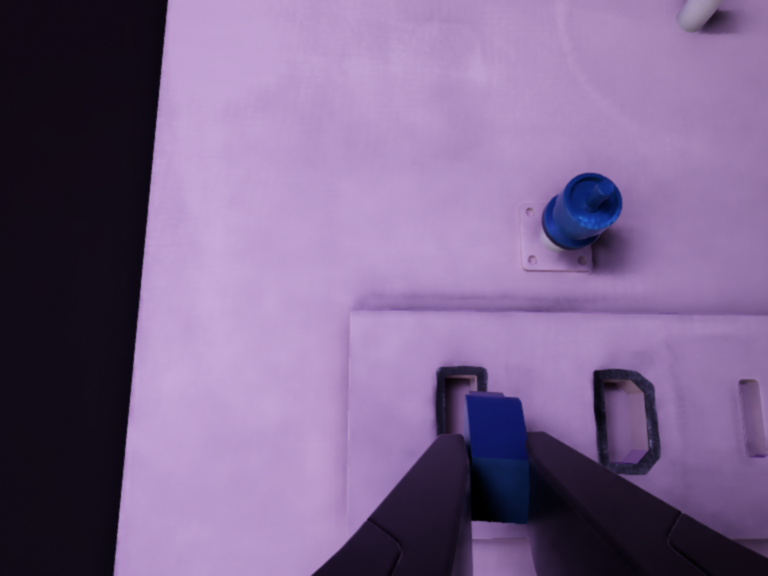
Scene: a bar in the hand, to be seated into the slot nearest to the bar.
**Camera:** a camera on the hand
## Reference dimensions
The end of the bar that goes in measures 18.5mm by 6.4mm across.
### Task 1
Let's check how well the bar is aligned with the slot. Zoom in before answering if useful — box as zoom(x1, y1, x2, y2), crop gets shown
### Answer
zoom(380, 300, 630, 550)
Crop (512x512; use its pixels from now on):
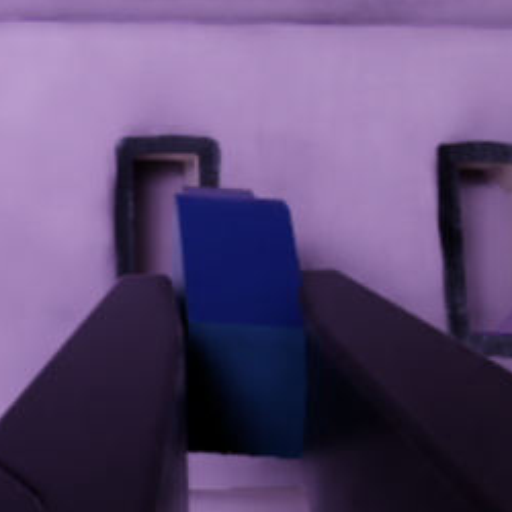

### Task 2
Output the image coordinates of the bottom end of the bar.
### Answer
(211, 286)

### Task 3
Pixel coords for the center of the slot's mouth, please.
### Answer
(167, 243)

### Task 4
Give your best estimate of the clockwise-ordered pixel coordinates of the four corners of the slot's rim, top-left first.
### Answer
(131, 151), (200, 152), (205, 337), (134, 337)

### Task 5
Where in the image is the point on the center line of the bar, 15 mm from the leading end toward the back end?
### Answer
(229, 340)

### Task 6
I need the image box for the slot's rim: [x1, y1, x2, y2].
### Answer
[131, 151, 205, 337]

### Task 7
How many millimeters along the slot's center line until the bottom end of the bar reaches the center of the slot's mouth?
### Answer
Hard to tell from nearly end-on: roughly 11 to 26 mm. A look from the side would help.

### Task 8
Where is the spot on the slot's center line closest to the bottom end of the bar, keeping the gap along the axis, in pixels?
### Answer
(200, 239)

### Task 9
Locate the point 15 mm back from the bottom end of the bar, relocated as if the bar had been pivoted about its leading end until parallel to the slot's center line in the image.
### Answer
(247, 288)

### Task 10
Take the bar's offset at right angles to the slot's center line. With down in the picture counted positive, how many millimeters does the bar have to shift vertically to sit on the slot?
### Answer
-4.2 mm

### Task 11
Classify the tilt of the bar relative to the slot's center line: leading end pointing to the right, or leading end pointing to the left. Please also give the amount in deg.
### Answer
Right, 6°

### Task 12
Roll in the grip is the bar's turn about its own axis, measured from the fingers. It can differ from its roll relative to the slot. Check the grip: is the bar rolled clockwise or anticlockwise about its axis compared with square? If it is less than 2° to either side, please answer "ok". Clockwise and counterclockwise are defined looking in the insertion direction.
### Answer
Clockwise

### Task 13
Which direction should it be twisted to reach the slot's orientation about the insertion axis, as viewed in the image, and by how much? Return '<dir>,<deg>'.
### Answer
counterclockwise,3

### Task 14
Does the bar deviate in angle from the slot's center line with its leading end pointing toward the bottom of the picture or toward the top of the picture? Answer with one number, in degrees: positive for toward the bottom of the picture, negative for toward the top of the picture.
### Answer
-16

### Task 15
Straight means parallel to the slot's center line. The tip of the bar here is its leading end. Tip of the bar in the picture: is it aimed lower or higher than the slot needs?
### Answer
higher
